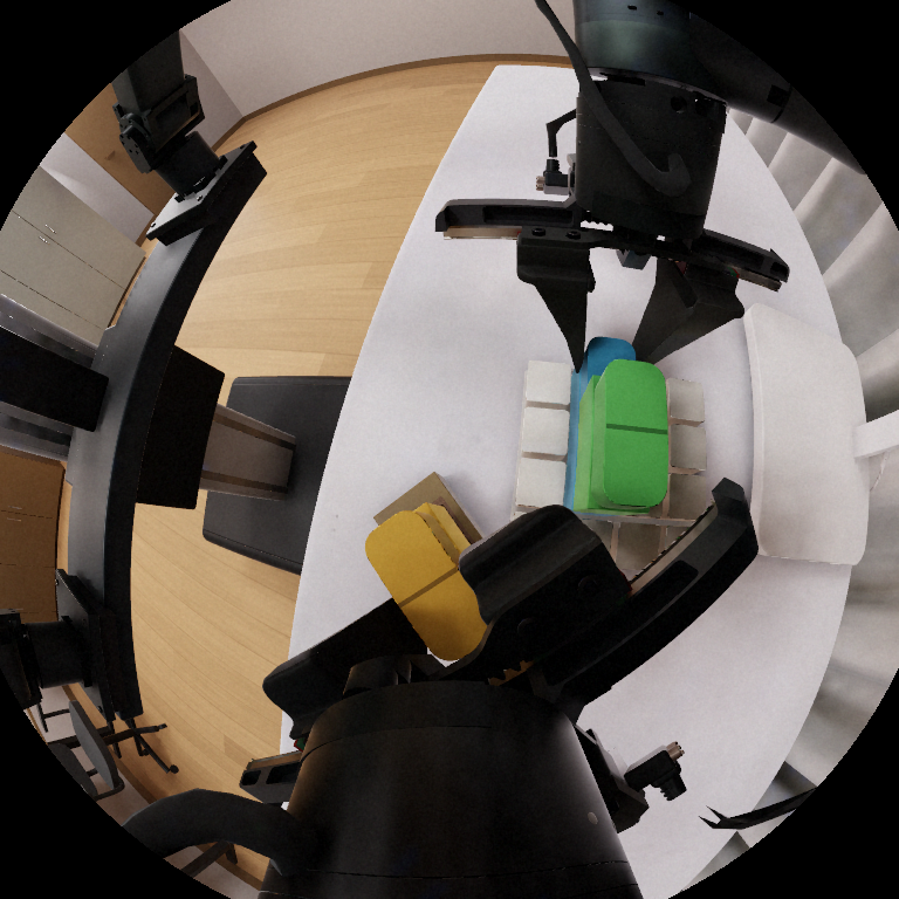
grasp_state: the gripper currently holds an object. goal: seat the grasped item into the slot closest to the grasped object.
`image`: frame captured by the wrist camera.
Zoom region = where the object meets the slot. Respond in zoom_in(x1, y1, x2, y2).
zoom_in(340, 460, 540, 660)
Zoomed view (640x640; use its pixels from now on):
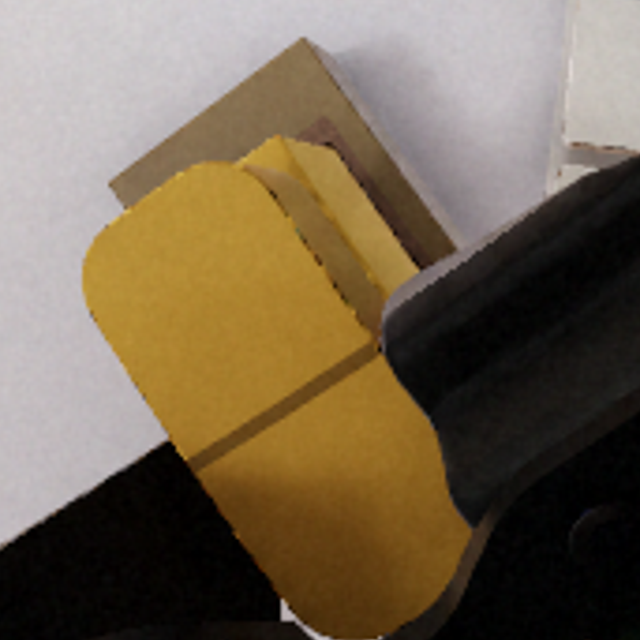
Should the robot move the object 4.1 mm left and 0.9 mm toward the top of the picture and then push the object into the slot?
Yes. It's already straight, so go ahead.
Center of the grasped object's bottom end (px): (365, 347)
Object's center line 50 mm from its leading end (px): (294, 399)
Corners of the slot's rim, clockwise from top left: (198, 236), (330, 139), (532, 417), (392, 510)
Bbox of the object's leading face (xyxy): [193, 146, 545, 540]
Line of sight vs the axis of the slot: 12.1°
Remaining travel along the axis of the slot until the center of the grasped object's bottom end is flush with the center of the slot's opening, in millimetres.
Can't tell exactly when looking along the axis: roughly 1 to 22 mm. A side view would settle it.
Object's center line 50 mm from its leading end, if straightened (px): (294, 400)
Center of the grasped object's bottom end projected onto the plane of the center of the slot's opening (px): (383, 333)
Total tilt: 0.1°
